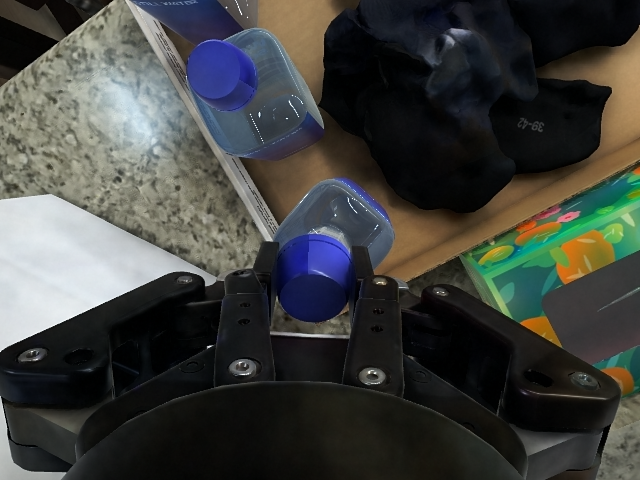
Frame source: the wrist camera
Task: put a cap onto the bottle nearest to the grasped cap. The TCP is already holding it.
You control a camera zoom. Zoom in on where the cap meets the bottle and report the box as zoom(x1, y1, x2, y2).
zoom(260, 180, 380, 300)
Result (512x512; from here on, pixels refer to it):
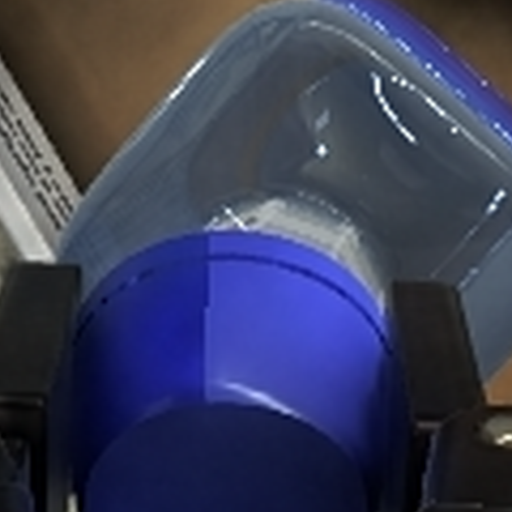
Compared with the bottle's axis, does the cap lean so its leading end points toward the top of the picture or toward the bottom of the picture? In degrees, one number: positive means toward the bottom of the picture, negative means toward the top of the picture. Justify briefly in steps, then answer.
Leading end at [232, 356]
20 mm back along its center line: [226, 498]
If it were straight, that would be at [197, 402]
The difference has a component of 101.2 px toward the bottom of the picture
At about 11.02 px/mm, that's 101.2 / 11.02 = 9.2 mm
Its back end leans asin(9.2 / 20) = 27° that way, so its leading end points toward the top of the picture
Answer: -27
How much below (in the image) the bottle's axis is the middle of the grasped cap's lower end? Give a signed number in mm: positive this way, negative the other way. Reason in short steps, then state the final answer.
Leading end at [232, 356], bottle at [261, 332]
Gap along the axis ≈ 26.1 mm
Pushed straight on, it lands at [267, 308]
Its miss has a component of 24.1 px toward the top of the picture
Scale that way ≈ 8.77 px/mm
Offset = 24.1 / 8.77 = 2.7 mm
Answer: -2.7
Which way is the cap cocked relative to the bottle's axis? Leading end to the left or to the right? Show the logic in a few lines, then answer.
Leading end at [232, 356]
20 mm back along its center line: [226, 498]
If it were straight, that would be at [197, 402]
The difference has a component of 24.3 px to the right
At about 11.19 px/mm, that's 24.3 / 11.19 = 2.2 mm
Its back end leans asin(2.2 / 20) = 6° that way, so its leading end points to the left
Answer: left
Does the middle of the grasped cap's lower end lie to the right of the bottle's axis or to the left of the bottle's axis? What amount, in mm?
0.7 mm right
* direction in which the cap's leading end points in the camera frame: [0.02, -0.59, 0.81]
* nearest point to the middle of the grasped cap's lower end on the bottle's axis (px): [225, 383]
